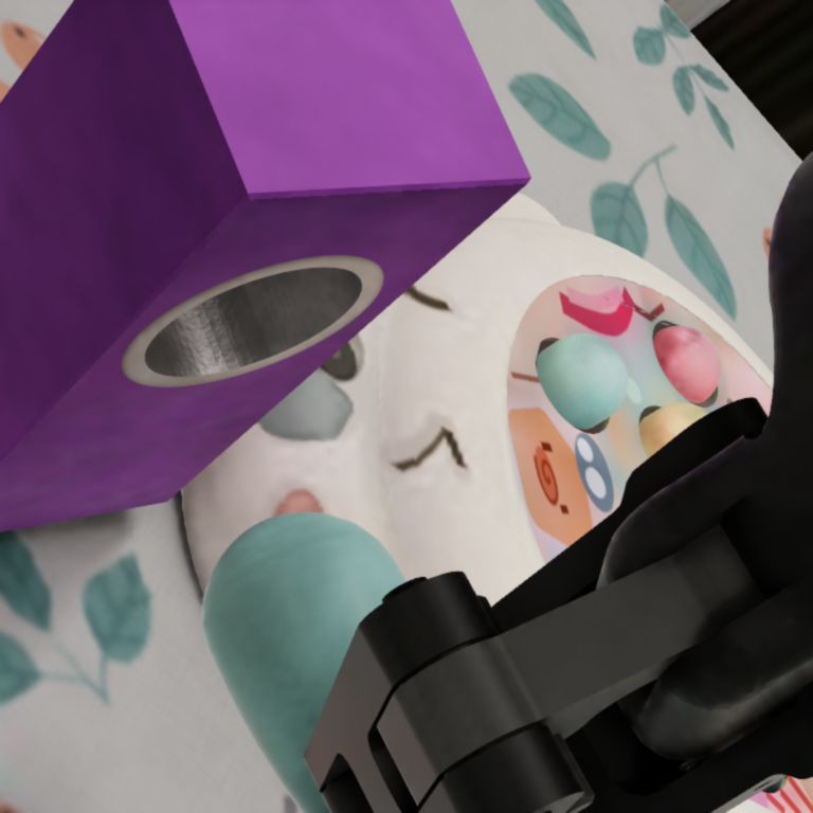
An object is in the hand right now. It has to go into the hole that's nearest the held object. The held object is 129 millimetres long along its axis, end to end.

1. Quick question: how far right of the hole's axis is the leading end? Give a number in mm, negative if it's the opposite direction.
-11.2
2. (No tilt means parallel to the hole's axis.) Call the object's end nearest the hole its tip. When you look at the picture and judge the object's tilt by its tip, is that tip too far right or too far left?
The tip is too far left.
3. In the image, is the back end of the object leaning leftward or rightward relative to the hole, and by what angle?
Rightward, 6°
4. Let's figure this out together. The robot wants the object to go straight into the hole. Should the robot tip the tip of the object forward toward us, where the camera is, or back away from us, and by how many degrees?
Forward toward us, 6 degrees.
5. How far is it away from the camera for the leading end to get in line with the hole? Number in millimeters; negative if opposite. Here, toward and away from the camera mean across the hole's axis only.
1.1
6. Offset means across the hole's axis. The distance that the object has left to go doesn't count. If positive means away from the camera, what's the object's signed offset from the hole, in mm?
-1.1 mm
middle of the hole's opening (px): [254, 323]
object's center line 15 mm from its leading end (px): [303, 606]
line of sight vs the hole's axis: 71°
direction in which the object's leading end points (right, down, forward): [-0.46, -0.82, 0.35]
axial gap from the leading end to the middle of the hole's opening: 33.0 mm
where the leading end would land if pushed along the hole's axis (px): [191, 346]
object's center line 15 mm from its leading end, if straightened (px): [295, 612]
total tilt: 8°
